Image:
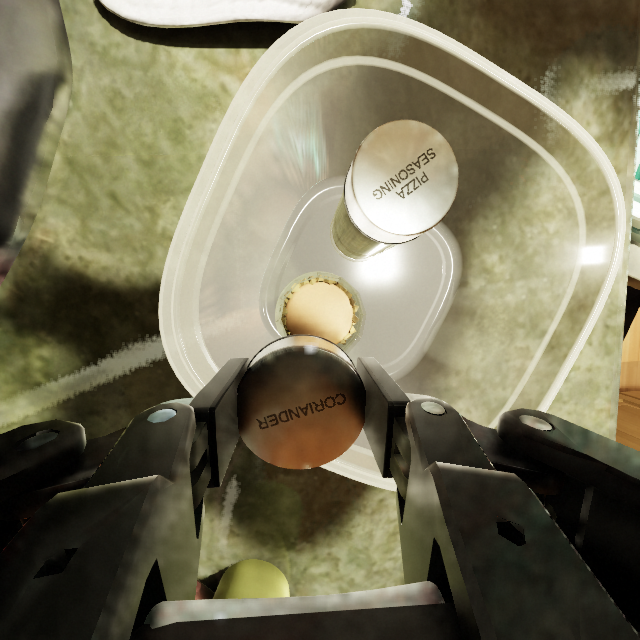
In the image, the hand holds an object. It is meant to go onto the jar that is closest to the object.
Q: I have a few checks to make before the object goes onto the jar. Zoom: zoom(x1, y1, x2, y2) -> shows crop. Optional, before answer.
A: zoom(140, 240, 470, 570)
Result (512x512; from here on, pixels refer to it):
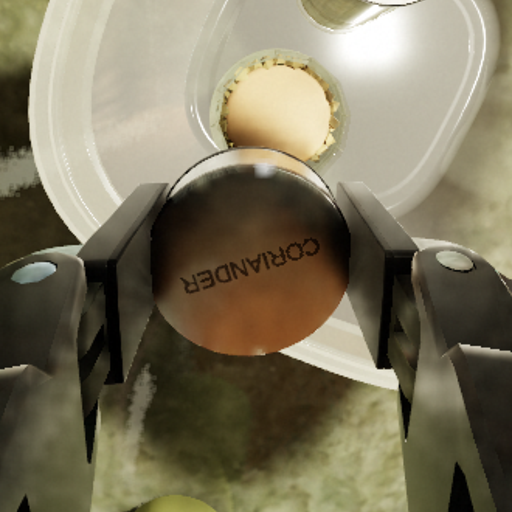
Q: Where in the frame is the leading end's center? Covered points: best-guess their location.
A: (250, 234)
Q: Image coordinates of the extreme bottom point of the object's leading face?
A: (251, 317)
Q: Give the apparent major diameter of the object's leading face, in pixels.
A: 183 px
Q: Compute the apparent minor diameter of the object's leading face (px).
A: 171 px
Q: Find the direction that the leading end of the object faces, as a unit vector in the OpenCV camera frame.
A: [-0.07, -0.15, 0.99]
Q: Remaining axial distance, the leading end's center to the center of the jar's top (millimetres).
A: Can't tell exactly when looking along the axis: about 6 to 17 mm. A side view would settle it.
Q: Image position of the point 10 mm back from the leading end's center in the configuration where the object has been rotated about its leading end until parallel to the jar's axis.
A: (250, 251)
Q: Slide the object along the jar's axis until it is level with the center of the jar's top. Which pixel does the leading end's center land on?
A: (251, 220)
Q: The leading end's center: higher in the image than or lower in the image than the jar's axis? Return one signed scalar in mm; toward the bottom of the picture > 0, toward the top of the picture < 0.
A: 26.9
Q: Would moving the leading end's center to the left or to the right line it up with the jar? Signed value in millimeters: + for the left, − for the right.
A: -8.2
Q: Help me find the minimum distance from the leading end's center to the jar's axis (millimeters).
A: 28.1 mm
